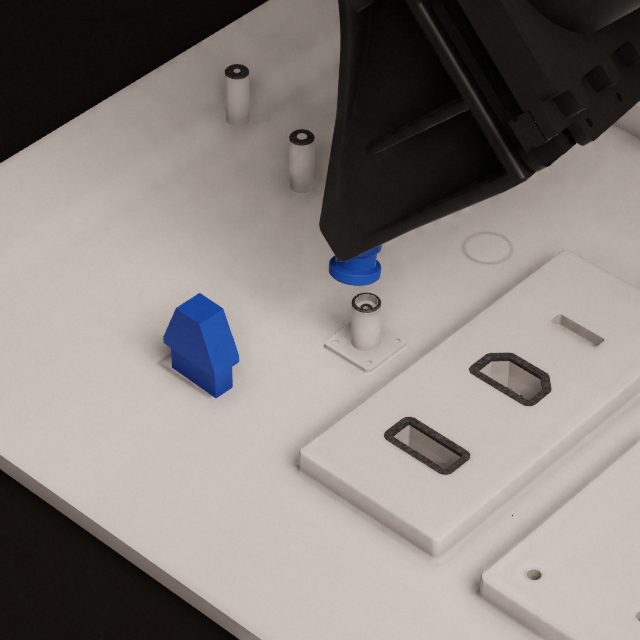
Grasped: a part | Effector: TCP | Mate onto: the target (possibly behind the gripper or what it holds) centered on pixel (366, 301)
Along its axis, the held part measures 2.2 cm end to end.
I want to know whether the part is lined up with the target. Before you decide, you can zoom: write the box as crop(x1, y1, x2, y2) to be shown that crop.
crop(310, 240, 430, 360)
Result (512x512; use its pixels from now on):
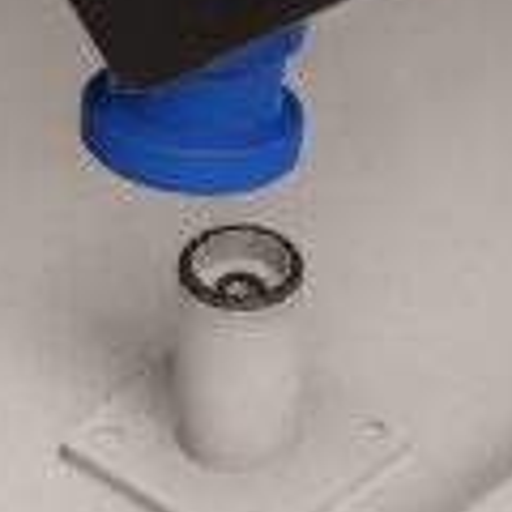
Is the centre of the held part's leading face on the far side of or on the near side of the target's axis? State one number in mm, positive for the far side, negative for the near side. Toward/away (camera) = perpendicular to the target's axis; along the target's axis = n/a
-4
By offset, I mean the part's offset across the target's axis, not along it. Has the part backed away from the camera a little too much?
No
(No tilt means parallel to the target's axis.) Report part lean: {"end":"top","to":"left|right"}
{"end":"top","to":"right"}
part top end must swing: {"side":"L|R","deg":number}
{"side":"L","deg":5.1}
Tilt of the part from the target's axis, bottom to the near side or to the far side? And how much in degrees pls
Near side, 12.9°
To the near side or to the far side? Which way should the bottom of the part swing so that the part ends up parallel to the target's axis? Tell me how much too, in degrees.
Far side, 12.9°
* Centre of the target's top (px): (241, 262)
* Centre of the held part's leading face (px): (189, 145)
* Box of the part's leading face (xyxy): [77, 92, 300, 199]
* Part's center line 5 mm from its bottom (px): (197, 77)
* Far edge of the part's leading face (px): (188, 93)
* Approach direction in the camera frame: [0.00, 0.75, 0.66]
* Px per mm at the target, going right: 15.1
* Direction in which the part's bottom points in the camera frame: [-0.10, 0.87, 0.48]
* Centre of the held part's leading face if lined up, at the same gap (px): (244, 106)
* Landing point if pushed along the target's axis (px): (186, 301)
